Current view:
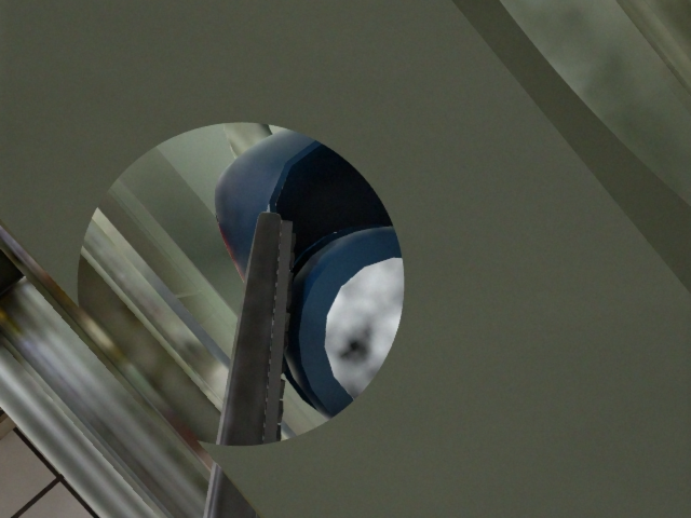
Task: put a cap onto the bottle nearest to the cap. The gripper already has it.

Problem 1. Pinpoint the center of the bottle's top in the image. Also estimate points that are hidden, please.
[352, 214]
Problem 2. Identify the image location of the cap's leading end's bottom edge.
[370, 423]
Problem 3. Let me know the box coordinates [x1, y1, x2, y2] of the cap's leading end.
[271, 225, 464, 423]
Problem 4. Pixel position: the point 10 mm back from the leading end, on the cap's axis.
[381, 328]
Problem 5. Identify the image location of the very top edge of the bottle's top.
[352, 132]
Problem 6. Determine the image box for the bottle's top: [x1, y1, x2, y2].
[270, 132, 432, 295]
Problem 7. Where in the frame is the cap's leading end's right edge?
[464, 323]
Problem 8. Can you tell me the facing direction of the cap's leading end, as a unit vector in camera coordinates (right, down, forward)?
[-0.19, 0.01, 0.98]
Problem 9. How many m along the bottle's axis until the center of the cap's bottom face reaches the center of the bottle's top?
Hard to tell when looking along the axis: roughly 0.000 to 0.015 m. A look from the side would help.
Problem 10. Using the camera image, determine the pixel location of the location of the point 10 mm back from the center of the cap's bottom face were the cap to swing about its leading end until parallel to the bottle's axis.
[379, 326]
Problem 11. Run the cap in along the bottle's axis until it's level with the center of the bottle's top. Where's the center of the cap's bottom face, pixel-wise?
[367, 323]
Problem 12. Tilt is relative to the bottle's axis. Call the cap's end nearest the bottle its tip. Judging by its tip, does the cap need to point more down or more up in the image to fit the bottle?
down
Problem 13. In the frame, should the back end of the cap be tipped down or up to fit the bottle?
up
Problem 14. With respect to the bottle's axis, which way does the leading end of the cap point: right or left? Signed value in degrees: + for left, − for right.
3.1
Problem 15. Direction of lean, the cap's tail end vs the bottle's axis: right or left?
right
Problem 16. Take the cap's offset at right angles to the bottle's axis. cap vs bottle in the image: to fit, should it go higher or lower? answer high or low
high
